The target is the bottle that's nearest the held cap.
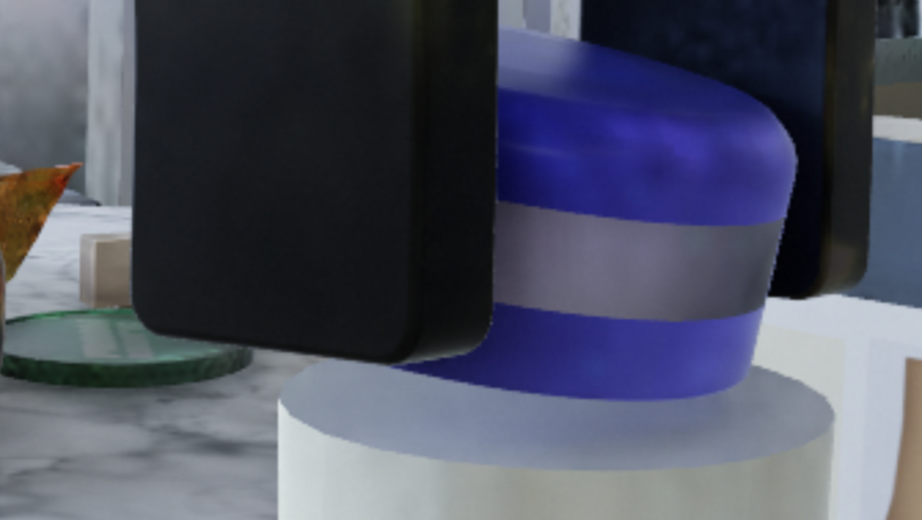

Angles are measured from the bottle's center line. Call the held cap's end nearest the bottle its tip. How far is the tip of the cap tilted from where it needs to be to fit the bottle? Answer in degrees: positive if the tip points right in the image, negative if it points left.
-8°

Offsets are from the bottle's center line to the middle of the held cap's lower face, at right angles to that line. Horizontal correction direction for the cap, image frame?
right

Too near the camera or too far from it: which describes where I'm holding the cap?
Too far from it.

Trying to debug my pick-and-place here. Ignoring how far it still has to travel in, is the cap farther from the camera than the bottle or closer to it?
Farther

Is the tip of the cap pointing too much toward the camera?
No

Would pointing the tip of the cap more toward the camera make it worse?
No
